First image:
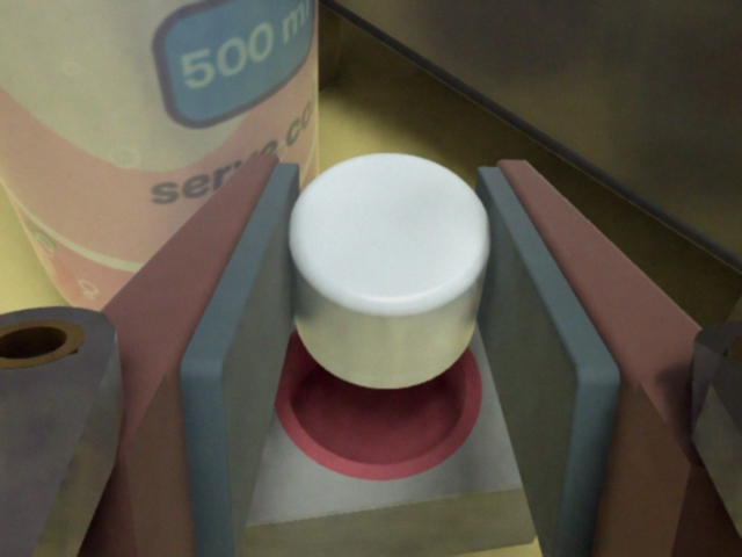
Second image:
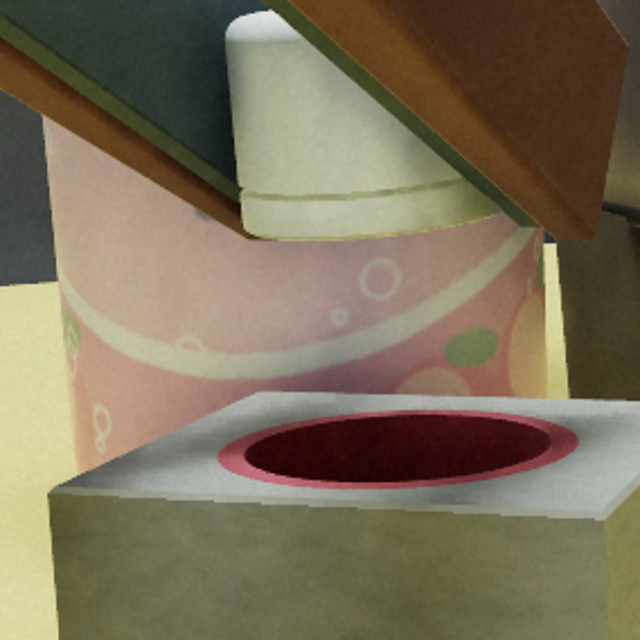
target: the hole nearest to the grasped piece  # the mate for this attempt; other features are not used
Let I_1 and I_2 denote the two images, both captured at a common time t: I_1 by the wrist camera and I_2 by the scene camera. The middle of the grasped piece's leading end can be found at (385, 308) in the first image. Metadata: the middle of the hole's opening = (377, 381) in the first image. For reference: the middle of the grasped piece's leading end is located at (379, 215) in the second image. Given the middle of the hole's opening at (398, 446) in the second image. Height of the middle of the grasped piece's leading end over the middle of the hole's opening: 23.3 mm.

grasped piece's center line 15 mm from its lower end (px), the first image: (388, 246)
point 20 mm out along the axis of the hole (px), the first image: (382, 312)
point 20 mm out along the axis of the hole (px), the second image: (388, 246)
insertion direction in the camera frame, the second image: [0.04, 0.98, 0.18]
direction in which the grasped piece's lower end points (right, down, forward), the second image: [0.10, 0.97, 0.23]
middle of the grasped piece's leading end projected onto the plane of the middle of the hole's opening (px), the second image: (391, 449)
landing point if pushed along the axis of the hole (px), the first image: (378, 390)

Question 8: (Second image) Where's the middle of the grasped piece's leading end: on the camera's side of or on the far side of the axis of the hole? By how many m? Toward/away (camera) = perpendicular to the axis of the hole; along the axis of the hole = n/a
0.002 m to the camera's side

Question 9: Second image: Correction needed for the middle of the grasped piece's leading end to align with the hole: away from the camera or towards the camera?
away

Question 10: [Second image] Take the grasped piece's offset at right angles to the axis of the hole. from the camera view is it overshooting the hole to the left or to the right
to the left

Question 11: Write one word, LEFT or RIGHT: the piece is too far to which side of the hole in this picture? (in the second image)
LEFT

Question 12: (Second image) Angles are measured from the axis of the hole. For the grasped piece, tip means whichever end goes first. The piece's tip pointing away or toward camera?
away

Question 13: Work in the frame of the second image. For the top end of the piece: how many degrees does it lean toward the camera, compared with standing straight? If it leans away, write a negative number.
+3°
